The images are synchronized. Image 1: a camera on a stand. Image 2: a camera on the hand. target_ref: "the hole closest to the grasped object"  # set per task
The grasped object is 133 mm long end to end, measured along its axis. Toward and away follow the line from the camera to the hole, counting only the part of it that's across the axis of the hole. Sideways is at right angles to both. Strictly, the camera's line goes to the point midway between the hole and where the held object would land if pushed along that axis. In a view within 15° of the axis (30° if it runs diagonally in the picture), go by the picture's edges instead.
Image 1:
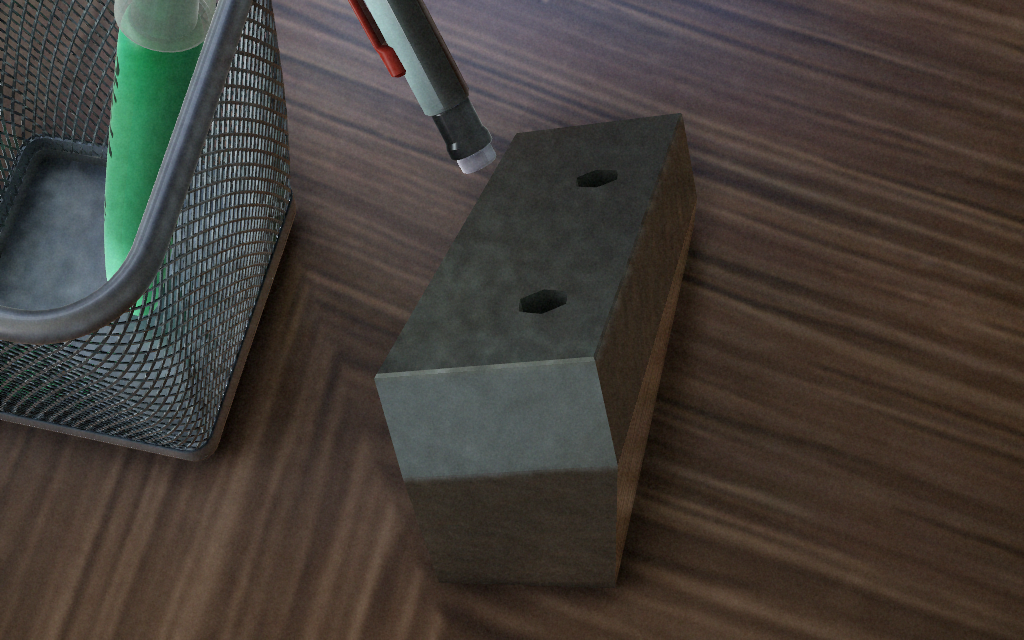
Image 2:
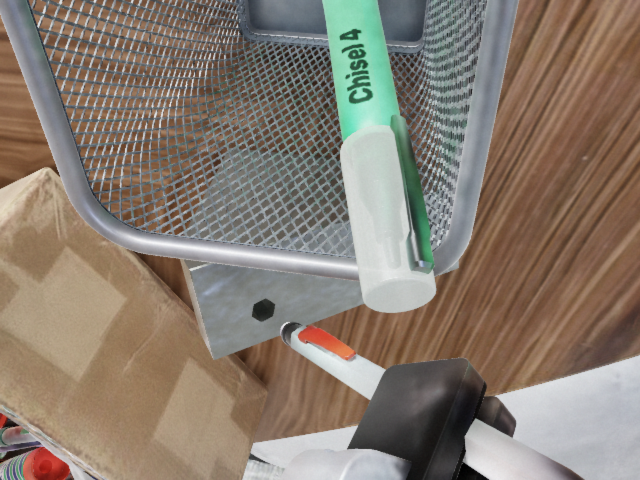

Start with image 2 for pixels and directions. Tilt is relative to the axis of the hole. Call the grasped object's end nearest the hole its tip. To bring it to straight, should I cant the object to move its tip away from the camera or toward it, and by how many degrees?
Tip toward the camera, 14.0°

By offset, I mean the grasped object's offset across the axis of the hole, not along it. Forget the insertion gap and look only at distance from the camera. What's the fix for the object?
Move it away from the camera.

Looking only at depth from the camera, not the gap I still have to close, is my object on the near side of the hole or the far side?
It's on the near side.
